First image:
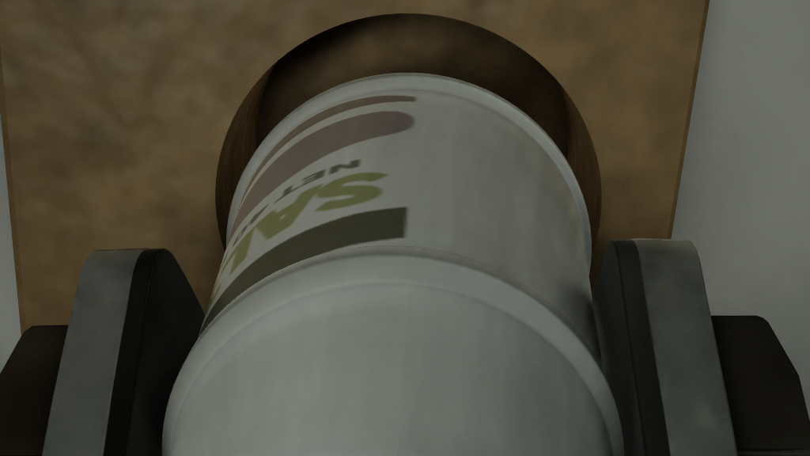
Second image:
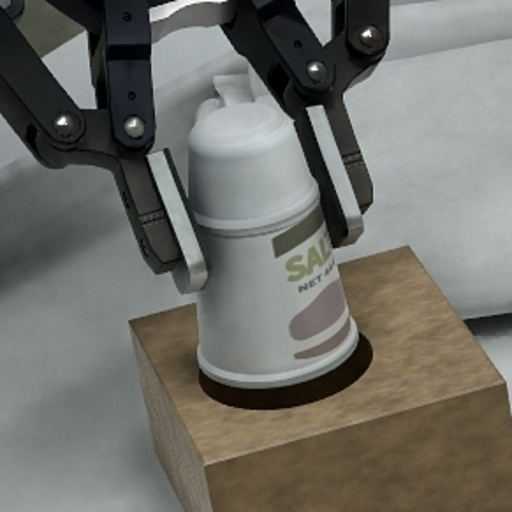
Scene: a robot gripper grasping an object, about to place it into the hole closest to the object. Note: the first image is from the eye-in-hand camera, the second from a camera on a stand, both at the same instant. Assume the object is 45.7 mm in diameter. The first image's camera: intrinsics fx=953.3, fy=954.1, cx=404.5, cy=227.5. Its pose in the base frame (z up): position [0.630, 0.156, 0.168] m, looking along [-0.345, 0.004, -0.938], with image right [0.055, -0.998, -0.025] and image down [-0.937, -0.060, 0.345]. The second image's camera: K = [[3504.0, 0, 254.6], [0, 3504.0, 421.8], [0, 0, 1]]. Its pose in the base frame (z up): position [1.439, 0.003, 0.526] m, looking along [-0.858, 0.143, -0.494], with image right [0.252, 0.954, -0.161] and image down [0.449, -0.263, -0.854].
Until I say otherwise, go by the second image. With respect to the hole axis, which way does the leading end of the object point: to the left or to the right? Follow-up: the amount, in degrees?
0°
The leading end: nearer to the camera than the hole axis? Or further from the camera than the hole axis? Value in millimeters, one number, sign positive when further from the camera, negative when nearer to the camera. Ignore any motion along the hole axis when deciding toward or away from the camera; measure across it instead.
4.2
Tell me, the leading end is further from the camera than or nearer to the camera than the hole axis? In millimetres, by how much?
4.2 mm further
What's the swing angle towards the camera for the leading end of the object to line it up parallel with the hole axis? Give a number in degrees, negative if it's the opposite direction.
0
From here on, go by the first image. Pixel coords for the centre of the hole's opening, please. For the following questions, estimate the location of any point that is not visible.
(407,209)
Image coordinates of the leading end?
(408,249)
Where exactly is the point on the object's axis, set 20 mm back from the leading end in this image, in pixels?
(403,318)
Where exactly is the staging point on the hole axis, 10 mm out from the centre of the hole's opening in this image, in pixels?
(405,236)
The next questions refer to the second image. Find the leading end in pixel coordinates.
(278,348)
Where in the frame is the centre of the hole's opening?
(285,364)
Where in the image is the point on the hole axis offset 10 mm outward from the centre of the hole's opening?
(279,333)
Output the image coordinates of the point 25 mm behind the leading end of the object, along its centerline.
(264,270)
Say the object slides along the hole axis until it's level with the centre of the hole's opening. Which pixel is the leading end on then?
(280,358)
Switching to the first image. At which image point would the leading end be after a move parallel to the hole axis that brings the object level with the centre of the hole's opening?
(408,241)
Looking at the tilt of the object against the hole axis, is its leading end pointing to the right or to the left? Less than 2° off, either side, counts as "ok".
ok
